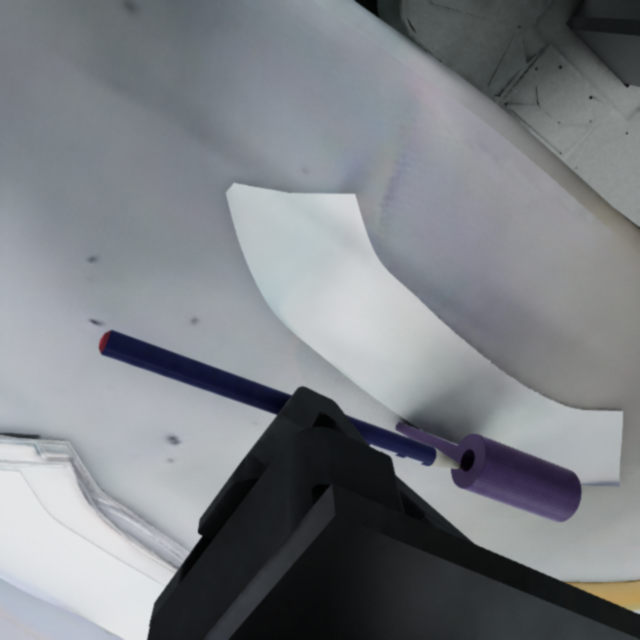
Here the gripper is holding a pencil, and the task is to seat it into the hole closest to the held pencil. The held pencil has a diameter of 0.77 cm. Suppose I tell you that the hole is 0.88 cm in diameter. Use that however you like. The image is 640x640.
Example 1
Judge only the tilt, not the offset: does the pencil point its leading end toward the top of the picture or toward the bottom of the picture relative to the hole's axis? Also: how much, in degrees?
0.4° up

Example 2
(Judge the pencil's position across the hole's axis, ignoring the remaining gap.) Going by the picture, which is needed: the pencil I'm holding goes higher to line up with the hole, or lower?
higher

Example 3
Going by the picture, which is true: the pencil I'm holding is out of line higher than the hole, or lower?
lower

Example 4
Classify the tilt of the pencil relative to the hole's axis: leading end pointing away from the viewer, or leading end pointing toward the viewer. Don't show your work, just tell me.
away

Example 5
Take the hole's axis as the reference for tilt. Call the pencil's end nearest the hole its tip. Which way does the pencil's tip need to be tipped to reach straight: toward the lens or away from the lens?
Toward the lens, by 9.9°.
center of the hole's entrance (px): (467, 460)
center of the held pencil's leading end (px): (463, 468)
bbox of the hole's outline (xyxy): [460, 449, 474, 471]
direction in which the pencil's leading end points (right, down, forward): [0.83, 0.36, 0.42]
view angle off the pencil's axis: 47.0°

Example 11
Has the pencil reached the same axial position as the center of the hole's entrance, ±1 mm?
yes
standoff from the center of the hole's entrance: 0 mm
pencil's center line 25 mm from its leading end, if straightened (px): (408, 447)
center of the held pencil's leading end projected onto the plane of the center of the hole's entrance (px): (464, 468)
